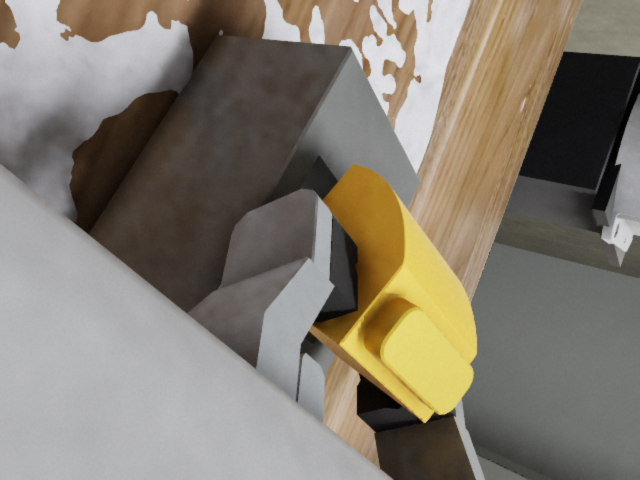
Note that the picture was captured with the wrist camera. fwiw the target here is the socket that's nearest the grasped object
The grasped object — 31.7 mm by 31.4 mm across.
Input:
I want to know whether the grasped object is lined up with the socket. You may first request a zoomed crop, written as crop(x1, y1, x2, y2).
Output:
crop(240, 90, 630, 480)
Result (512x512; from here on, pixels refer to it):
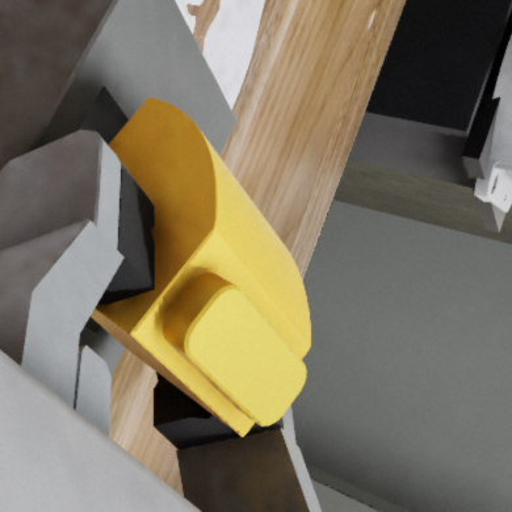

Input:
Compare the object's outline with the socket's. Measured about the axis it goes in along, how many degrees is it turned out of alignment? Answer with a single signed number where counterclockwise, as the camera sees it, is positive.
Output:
-4 degrees

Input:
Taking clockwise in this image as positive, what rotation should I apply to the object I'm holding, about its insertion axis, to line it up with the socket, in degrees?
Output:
-4°

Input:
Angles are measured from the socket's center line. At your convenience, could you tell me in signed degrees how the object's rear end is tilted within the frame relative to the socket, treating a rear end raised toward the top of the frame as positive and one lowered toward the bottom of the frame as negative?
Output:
-7°

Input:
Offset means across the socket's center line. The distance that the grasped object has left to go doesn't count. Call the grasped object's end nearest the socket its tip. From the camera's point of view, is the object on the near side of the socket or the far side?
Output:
The near side.

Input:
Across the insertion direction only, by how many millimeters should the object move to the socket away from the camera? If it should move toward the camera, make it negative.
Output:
+2 mm

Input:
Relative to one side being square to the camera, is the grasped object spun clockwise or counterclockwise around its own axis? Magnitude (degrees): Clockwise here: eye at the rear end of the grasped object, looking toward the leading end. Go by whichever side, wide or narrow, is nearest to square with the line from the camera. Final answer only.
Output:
Clockwise, 14 deg

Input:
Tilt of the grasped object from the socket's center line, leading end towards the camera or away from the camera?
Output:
Away

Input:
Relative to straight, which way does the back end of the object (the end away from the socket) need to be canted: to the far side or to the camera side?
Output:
Far side

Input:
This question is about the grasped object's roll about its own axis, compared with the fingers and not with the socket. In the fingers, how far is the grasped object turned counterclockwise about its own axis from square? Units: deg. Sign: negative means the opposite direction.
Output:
+1

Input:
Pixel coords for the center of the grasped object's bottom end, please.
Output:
(137,229)

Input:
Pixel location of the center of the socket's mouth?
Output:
(99,217)

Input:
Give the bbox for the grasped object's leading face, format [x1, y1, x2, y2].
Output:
[17, 95, 237, 350]

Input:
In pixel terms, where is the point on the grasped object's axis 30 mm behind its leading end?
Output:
(269,302)

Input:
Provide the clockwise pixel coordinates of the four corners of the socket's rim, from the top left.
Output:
(103,84), (173,182), (96,334), (4,264)

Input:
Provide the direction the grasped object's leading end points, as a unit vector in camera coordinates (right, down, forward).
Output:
[-0.56, -0.29, 0.77]

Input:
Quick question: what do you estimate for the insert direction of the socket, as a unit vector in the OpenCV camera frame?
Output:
[-0.79, -0.25, 0.55]

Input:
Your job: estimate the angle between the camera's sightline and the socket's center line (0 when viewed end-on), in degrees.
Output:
57 deg

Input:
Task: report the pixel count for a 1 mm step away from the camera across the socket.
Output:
3.2

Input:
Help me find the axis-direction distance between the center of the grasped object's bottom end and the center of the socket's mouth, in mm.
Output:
9 mm

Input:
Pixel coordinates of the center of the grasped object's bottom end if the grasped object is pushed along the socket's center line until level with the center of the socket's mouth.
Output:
(94,215)

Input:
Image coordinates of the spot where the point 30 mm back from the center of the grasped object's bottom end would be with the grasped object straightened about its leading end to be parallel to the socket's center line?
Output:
(309,286)
